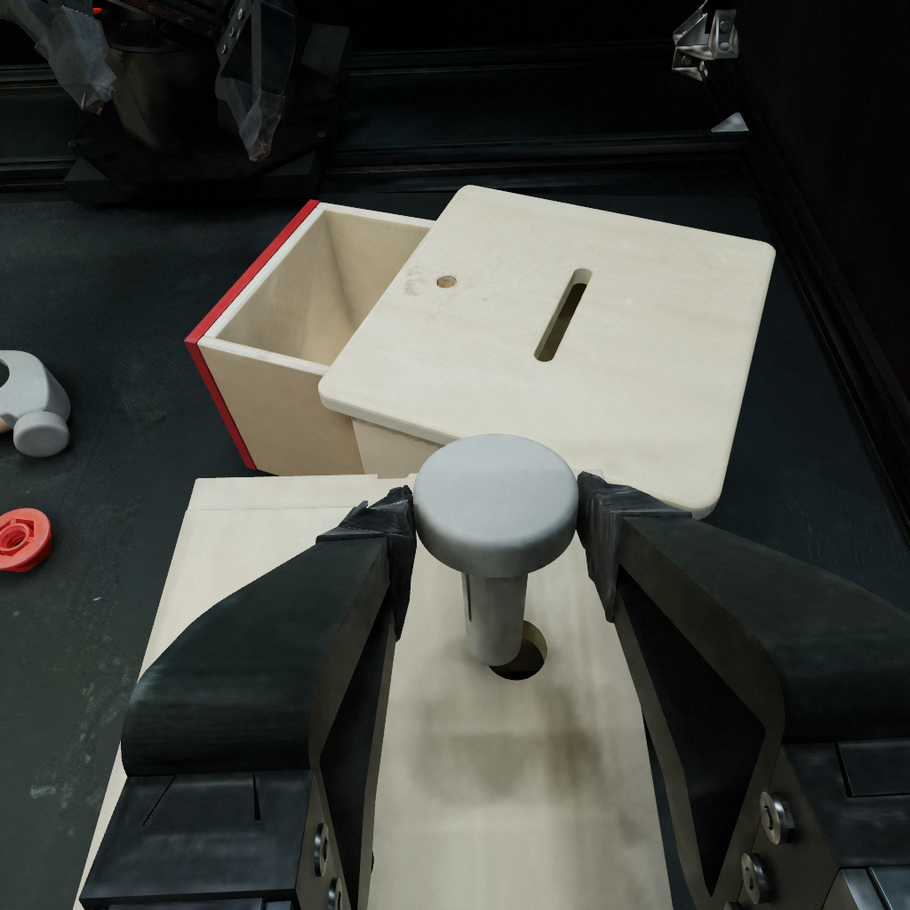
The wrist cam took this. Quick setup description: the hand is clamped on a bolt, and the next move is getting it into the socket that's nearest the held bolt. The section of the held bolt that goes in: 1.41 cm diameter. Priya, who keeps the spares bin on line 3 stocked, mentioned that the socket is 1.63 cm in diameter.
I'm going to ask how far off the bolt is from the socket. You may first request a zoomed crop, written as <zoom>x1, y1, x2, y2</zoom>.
<zoom>340, 450, 600, 710</zoom>
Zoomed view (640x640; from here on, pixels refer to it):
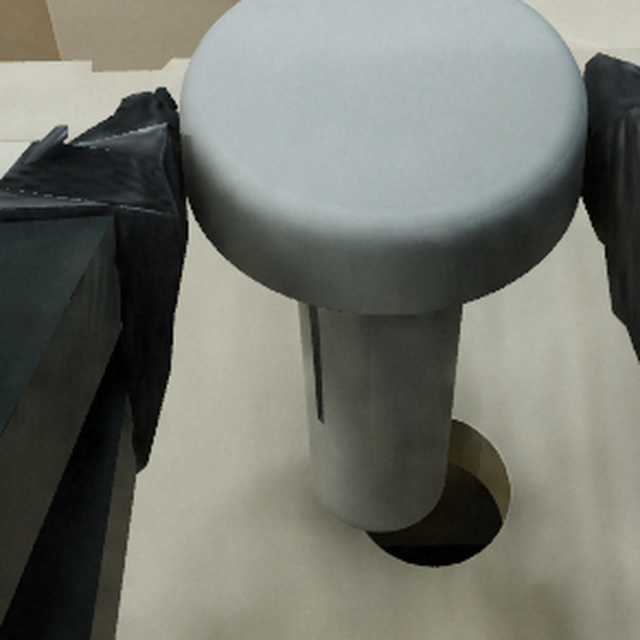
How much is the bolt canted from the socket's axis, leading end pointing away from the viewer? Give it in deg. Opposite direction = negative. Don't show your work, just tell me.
-12
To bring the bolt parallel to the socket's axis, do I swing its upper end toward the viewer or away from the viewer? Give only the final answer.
toward
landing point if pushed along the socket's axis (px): x=378, y=484
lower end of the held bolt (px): x=378, y=475
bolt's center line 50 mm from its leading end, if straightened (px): x=379, y=229
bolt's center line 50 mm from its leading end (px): x=382, y=128
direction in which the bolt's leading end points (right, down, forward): [0.03, 0.76, 0.65]
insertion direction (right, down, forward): [0.04, 0.61, 0.79]
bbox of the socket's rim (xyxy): [351, 415, 509, 566]
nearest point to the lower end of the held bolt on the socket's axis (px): x=431, y=480
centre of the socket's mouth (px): x=430, y=488
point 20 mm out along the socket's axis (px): x=436, y=406
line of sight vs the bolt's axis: 34°
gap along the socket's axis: 2.2 mm
